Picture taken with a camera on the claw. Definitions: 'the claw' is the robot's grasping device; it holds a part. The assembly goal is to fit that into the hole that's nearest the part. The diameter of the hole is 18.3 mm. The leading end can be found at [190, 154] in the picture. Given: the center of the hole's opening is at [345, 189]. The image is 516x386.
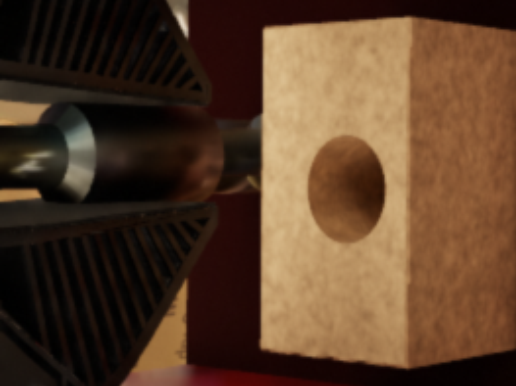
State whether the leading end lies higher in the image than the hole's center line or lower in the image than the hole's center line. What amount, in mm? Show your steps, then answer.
Leading end at [190, 154], hole at [345, 189]
Gap along the axis ≈ 29.7 mm
Pushed straight in, it lands at [334, 156]
Its miss has a component of 33.4 px toward the top of the picture
Scale that way ≈ 5.89 px/mm
Offset = 33.4 / 5.89 = 5.7 mm
Final answer: 5.7 mm higher
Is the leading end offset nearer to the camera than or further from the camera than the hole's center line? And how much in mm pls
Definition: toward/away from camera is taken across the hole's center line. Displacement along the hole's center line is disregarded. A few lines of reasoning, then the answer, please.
Leading end at [190, 154], hole at [345, 189]
Gap along the axis ≈ 29.7 mm
Pushed straight in, it lands at [334, 156]
Its miss has a component of 11.1 px further from the camera
Scale that way ≈ 4.23 px/mm
Offset = 11.1 / 4.23 = 2.6 mm
Final answer: 2.6 mm further
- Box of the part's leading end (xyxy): [158, 105, 223, 203]
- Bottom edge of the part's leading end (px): [191, 204]
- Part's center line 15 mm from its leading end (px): [104, 155]
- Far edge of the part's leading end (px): [158, 155]
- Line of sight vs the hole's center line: 45°
